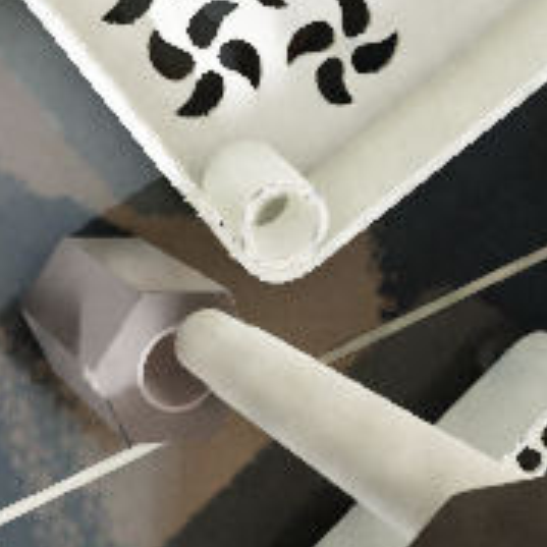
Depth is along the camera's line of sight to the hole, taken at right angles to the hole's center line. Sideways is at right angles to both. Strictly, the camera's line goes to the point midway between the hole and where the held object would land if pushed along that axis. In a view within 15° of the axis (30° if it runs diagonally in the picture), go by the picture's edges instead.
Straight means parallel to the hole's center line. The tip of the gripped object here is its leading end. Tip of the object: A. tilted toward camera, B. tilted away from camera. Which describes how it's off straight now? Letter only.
B
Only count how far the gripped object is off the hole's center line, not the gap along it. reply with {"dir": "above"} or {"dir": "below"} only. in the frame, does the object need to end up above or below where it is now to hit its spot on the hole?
{"dir": "below"}
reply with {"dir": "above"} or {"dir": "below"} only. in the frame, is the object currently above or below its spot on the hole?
{"dir": "above"}
